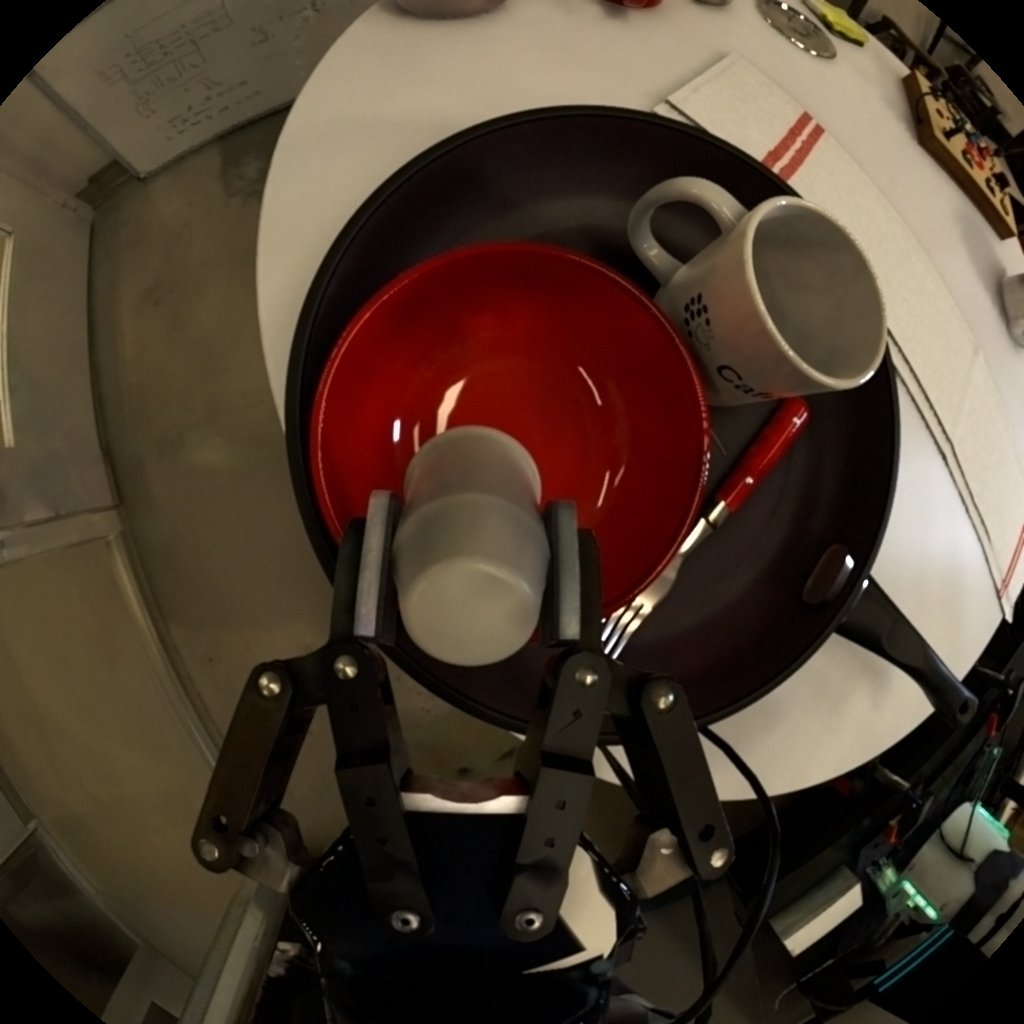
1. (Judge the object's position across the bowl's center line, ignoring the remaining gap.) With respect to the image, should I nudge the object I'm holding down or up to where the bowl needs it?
up

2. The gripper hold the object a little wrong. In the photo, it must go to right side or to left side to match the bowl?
Right side

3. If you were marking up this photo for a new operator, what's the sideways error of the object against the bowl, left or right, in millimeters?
Left, 18.1 mm

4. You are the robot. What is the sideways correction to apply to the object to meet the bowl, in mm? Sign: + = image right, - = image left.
+18.1 mm

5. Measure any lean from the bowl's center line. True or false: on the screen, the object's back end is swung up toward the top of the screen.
False

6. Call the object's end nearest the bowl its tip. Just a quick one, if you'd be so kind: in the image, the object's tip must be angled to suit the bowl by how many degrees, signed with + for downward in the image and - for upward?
+17°

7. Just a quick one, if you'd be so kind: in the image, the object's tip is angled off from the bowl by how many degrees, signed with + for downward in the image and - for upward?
-17°
